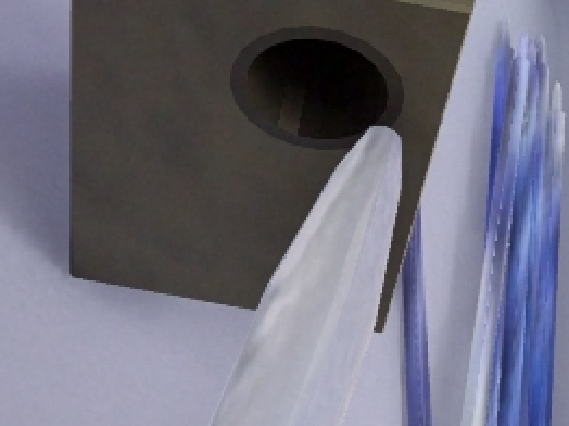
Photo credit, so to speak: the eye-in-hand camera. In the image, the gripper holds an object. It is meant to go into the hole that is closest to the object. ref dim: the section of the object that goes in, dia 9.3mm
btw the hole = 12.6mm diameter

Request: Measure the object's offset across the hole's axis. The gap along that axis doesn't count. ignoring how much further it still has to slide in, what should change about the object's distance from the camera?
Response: make it closer

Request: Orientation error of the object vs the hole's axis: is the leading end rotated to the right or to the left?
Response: right

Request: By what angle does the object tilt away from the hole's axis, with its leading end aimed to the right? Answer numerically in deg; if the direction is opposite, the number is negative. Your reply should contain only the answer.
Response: 11

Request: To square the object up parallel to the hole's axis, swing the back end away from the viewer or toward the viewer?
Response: toward

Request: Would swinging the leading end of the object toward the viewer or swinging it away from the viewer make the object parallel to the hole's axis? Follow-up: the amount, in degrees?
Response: away, 7°

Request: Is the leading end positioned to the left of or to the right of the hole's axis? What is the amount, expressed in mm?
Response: right, 6.5 mm

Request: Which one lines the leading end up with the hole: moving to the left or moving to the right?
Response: left
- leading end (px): (384, 137)
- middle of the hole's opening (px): (316, 90)
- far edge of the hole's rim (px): (310, 138)
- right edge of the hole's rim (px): (388, 101)
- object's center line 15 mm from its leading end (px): (332, 276)
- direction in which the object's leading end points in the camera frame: [0.32, -0.73, 0.60]
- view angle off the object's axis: 55°

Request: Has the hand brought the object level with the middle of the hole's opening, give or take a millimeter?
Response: yes
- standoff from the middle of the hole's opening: 0.7 mm
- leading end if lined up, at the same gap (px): (315, 96)
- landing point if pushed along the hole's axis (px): (384, 131)
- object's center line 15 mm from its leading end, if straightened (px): (367, 272)
